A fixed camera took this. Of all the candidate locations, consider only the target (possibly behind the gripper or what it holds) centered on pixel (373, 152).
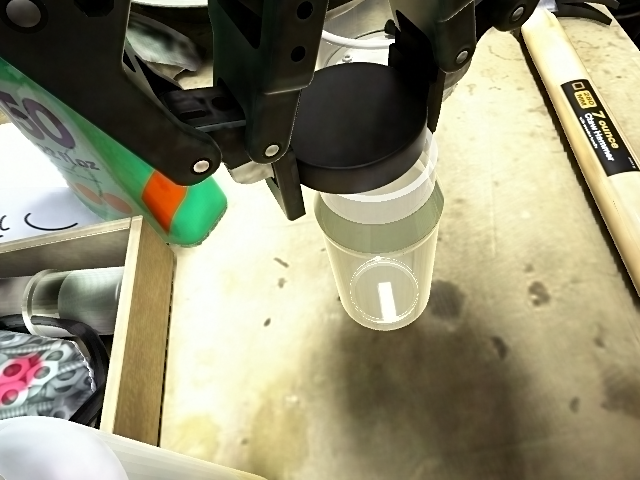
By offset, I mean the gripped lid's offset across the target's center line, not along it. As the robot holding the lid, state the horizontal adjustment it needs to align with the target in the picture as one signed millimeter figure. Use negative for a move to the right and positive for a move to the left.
-7.2 mm

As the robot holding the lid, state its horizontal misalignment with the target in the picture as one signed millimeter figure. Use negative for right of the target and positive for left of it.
+7.2 mm

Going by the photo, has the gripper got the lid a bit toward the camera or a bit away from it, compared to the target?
A bit away from the camera, 8.1 mm.

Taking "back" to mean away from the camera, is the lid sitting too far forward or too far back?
too far back
